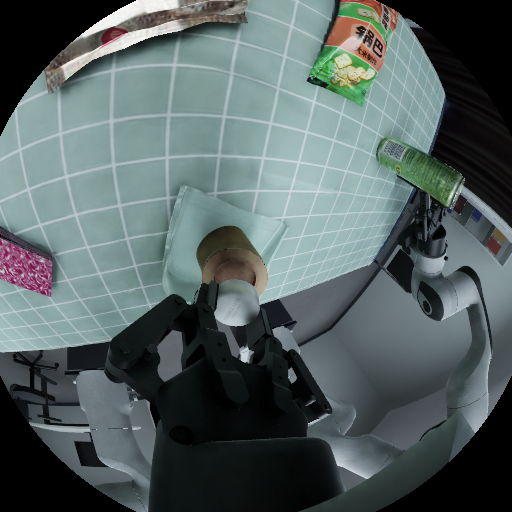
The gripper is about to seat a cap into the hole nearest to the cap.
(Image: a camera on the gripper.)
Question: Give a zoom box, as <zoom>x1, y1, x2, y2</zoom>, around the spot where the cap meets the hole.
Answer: <zoom>180, 230, 290, 340</zoom>
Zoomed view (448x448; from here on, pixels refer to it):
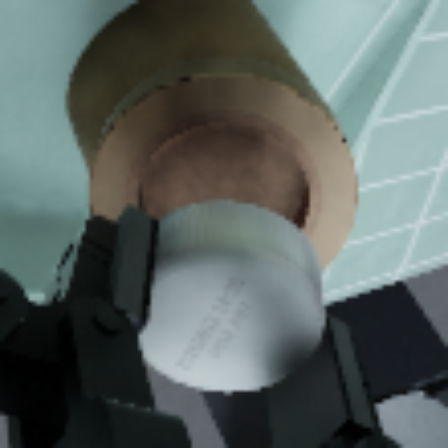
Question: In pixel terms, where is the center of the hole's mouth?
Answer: (223, 202)
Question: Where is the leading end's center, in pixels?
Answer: (226, 278)
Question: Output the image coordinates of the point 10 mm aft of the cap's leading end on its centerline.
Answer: (224, 309)
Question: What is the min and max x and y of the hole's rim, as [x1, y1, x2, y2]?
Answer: [137, 123, 309, 274]
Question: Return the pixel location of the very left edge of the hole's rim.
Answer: (137, 205)
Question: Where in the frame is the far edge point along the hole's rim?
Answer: (226, 275)
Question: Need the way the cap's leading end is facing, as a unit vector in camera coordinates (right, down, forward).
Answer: [-0.03, -0.46, 0.89]
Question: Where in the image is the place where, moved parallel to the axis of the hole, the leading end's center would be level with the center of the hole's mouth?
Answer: (223, 213)
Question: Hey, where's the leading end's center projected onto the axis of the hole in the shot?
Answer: (226, 266)
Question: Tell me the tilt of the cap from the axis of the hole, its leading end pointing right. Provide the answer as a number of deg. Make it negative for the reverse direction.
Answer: 5
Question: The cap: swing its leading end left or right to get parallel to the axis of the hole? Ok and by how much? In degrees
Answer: 5° left
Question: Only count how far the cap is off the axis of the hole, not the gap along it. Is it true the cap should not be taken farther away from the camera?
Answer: Yes
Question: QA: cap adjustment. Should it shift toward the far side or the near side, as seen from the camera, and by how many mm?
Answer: Near side, 3 mm
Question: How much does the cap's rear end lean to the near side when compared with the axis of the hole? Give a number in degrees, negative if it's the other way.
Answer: -6
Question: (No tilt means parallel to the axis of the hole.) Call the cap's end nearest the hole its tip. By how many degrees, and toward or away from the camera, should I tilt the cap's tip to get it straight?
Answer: 6 degrees, away from the camera.
